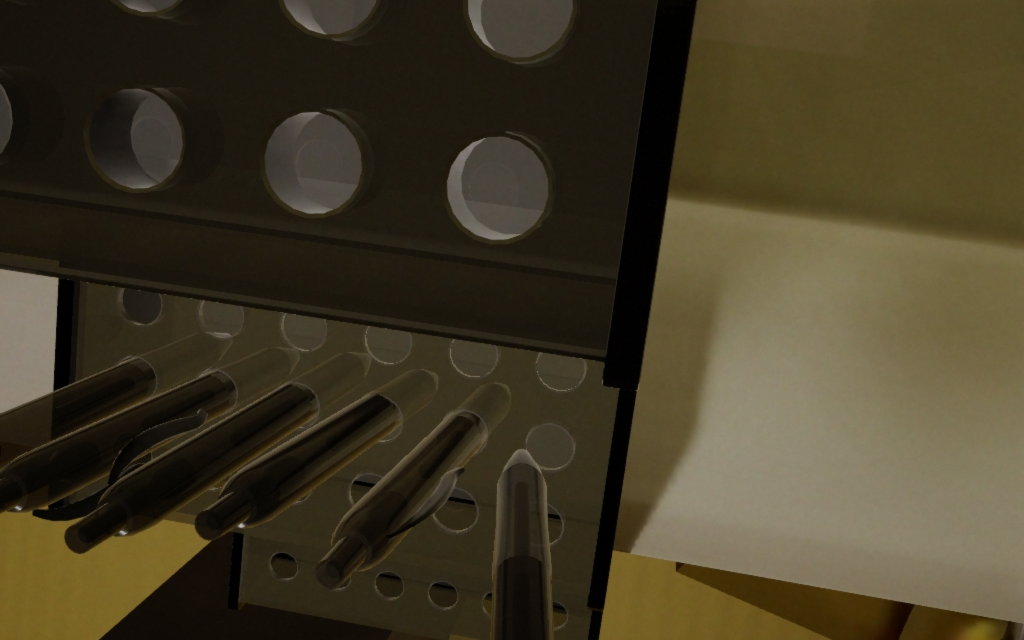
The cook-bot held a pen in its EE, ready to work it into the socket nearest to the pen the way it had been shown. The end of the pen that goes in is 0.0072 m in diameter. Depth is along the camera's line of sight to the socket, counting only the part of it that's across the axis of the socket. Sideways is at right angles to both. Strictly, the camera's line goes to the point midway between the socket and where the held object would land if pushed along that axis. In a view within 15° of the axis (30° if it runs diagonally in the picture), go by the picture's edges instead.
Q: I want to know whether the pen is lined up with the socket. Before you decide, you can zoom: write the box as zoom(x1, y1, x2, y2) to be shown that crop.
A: zoom(460, 360, 640, 540)
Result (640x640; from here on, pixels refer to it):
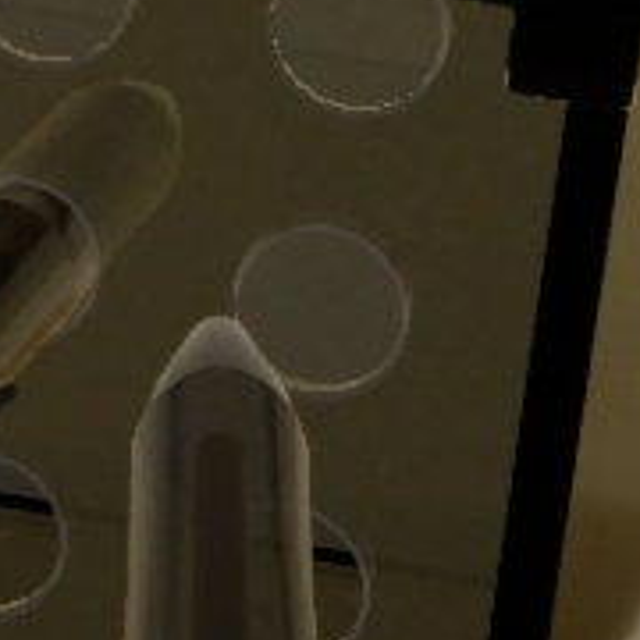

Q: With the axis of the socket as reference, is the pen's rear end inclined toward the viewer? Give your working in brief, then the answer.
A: Leading end at (219,337)
30 mm back along its center line: (219,556)
If it were straight, that would be at (150,483)
The difference has a component of 42.2 px away from the viewer
At about 16.78 px/mm, that's 42.2 / 16.78 = 2.5 mm
Its rear end leans asin(2.5 / 30) = 5° that way, so its leading end points toward the viewer
Answer: no

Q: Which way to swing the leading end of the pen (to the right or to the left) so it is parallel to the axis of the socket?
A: right

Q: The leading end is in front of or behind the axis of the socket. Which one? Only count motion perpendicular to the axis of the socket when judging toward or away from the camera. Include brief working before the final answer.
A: Leading end at (219,337), socket at (318,312)
Gap along the axis ≈ 6.3 mm
Pushed straight in, it lands at (231,310)
Its miss has a component of 32.2 px away from the viewer
Scale that way ≈ 14.7 px/mm
Offset = 32.2 / 14.7 = 2.2 mm
Answer: behind

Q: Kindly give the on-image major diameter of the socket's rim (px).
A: 168

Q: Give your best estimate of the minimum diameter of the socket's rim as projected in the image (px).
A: 159

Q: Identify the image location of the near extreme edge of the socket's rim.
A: (350,238)

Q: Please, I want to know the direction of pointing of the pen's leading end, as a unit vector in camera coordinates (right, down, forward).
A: [0.01, -0.30, 0.95]

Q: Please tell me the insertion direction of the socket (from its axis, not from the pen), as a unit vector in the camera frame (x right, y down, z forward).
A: [0.14, -0.16, 0.98]

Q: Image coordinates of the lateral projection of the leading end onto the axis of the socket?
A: (307,339)

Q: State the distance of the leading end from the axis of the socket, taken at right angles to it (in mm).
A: 5.7
